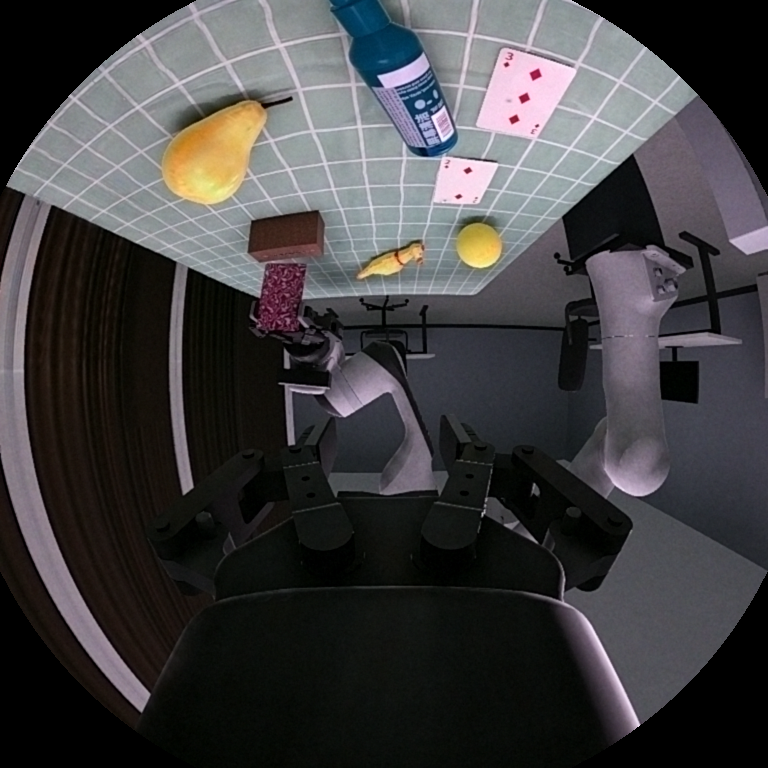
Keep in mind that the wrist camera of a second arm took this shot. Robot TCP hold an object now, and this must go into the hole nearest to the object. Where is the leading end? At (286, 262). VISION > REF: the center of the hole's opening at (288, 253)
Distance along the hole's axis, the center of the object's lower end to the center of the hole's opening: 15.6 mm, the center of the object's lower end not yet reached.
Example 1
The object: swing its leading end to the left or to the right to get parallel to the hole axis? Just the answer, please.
left

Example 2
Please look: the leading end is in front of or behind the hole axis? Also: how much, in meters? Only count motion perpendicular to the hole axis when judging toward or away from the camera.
Hard to tell from this view: somewhere between 0.0170 m in front and 0.0020 m in front. A closer look or another angle would help.

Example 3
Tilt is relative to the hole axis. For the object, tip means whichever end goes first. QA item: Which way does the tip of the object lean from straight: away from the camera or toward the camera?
The tip leans 3° toward the camera.

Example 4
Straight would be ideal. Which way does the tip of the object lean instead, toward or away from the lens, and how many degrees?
Toward the lens, 3°

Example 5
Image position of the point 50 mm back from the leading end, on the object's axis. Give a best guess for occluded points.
(280, 300)

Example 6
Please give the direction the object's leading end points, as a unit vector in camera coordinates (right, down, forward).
[0.09, -0.99, -0.06]

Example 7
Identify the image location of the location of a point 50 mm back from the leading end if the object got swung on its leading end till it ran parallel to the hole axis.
(284, 300)

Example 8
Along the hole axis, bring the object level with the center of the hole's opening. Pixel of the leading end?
(286, 251)
